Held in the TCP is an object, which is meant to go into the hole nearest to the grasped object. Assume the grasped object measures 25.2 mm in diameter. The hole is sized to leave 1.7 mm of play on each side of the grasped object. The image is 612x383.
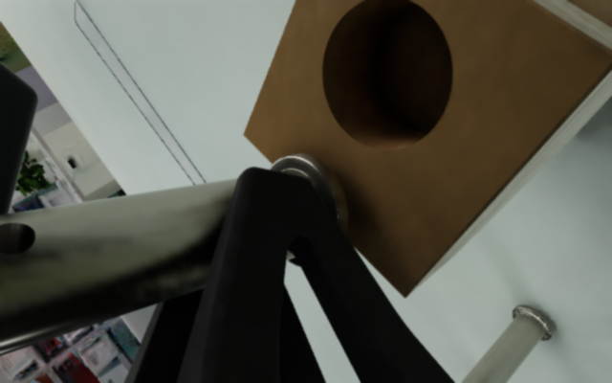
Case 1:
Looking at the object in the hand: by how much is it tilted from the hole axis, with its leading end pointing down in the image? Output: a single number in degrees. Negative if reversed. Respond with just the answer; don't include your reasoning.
7.5
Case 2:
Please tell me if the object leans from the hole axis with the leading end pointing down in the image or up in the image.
down
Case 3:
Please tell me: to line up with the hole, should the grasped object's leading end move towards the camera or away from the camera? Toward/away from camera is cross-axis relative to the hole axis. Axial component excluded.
towards
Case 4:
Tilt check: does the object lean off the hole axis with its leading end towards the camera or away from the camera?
towards
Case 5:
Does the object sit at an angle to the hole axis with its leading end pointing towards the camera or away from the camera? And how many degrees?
towards, 2.4 degrees
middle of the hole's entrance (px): (381, 76)
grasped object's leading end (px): (306, 209)
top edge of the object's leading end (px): (294, 154)
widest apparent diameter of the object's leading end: 112 px
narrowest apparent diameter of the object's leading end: 77 px
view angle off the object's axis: 46.8 degrees
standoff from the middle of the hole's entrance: 4.6 mm
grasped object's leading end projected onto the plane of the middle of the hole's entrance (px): (319, 203)
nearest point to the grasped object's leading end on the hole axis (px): (367, 79)
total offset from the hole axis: 33.3 mm
